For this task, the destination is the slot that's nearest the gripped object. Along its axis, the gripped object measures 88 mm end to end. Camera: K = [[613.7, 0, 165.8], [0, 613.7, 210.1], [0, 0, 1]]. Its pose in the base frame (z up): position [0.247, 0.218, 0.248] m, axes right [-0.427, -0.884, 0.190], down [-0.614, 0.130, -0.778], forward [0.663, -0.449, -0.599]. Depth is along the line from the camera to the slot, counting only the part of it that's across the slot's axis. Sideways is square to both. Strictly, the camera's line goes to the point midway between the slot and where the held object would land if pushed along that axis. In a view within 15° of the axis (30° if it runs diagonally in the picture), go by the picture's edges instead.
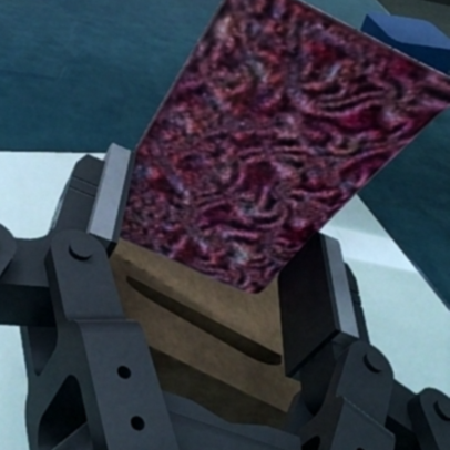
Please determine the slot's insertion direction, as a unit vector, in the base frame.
[0.35, 0.26, -0.90]
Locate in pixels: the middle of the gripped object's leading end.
(178, 262)
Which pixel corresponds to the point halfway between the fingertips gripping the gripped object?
(212, 221)
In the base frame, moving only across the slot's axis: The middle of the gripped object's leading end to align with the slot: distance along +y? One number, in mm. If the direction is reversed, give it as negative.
-9.2
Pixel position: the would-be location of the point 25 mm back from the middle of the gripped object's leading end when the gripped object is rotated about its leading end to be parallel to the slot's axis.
(229, 220)
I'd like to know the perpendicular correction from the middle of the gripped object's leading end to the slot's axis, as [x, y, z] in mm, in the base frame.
[-16.4, -9.2, -9.1]
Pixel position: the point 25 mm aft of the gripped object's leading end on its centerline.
(217, 213)
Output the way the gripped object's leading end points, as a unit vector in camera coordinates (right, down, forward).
[-0.42, 0.60, 0.68]
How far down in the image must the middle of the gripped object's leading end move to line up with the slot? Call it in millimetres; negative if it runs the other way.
20.8
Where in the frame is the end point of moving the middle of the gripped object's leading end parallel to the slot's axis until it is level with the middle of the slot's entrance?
(163, 274)
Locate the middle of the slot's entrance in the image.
(207, 326)
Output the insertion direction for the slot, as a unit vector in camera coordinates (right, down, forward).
[-0.55, 0.52, 0.65]
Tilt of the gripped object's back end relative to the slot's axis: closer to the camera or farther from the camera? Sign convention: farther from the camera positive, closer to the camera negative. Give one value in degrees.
-4.4
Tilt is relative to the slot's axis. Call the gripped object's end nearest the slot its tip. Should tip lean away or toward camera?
toward
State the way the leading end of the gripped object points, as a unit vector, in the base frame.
[0.27, 0.14, -0.95]
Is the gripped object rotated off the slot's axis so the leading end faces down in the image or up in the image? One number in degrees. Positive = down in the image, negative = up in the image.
8.0
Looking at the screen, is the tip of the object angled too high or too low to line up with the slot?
Too low
